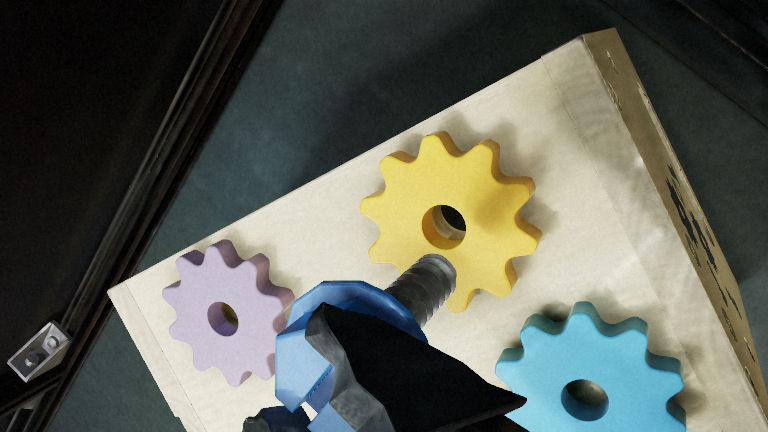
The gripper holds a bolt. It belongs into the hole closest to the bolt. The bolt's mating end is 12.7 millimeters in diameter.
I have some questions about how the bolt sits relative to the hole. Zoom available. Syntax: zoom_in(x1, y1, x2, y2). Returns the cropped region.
zoom_in(340, 150, 530, 340)
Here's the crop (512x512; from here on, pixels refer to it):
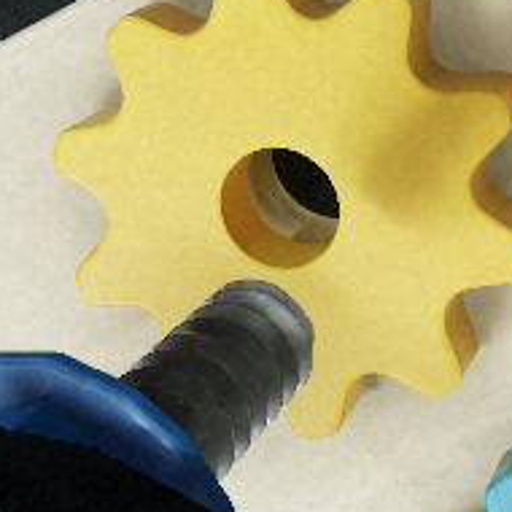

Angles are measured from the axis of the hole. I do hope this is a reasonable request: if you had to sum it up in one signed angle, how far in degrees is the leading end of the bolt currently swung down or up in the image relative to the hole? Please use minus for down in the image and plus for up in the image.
+2°

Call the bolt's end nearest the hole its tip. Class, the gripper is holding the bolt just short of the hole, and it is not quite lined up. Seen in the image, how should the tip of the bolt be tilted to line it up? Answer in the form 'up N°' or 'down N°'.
down 2°

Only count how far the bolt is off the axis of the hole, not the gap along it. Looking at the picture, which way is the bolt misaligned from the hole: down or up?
Down

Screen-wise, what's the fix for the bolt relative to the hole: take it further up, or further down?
Take it further up on the screen.

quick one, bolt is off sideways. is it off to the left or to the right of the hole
to the right

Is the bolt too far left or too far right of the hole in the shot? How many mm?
Right, 4.2 mm

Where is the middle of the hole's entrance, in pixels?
[278, 208]

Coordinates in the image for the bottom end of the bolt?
[262, 326]

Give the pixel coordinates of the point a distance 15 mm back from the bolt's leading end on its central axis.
[204, 384]

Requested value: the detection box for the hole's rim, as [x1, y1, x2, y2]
[220, 148, 339, 267]

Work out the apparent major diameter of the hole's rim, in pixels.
125

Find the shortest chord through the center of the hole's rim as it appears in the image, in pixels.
113

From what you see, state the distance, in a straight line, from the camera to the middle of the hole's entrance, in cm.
19.1 cm

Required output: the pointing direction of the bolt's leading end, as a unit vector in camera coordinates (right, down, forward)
[0.43, -0.29, 0.86]

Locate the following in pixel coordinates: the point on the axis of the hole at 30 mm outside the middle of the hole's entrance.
[180, 297]

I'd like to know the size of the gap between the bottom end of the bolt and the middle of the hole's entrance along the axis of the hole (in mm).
17.8

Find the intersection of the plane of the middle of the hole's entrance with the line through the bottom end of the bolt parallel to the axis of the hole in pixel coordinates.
[314, 270]

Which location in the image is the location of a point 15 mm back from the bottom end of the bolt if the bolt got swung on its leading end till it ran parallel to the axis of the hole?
[211, 381]
